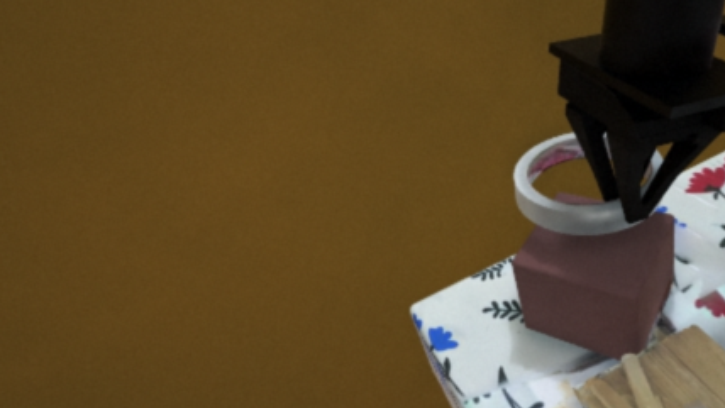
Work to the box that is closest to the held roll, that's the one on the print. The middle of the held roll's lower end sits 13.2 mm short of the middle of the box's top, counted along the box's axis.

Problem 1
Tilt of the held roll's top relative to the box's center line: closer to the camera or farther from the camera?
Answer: Farther

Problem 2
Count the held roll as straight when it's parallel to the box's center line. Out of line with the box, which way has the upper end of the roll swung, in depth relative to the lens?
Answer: Away from the lens

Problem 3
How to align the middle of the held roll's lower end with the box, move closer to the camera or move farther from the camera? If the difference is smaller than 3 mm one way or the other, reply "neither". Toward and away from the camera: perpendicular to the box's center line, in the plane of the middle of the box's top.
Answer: Closer

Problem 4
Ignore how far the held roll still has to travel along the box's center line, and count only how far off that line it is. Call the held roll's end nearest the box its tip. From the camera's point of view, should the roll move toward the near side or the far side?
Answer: Toward the near side.

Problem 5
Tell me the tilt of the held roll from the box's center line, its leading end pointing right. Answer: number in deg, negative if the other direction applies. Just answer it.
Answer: -4

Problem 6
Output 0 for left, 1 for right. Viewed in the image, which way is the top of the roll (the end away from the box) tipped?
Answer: 1
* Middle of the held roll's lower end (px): [587, 189]
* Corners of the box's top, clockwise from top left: [558, 190], [674, 213], [635, 297], [510, 262]
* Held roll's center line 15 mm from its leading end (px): [587, 171]
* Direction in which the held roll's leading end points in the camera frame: [0.17, 0.81, 0.57]
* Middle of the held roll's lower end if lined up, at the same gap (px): [590, 223]
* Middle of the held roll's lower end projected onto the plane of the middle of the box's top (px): [588, 203]
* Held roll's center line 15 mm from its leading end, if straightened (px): [585, 172]
